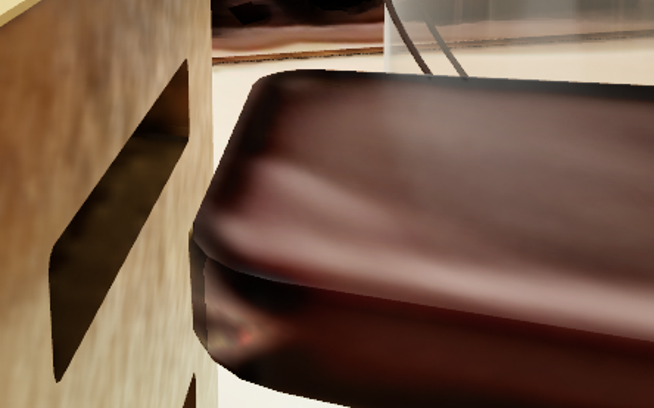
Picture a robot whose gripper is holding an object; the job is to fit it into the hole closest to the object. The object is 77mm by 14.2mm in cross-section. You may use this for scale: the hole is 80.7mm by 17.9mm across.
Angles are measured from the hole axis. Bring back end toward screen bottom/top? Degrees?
Toward screen bottom, 2°

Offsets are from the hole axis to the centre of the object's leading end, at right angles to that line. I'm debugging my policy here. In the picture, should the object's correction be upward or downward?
Downward

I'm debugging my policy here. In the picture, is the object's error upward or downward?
Upward
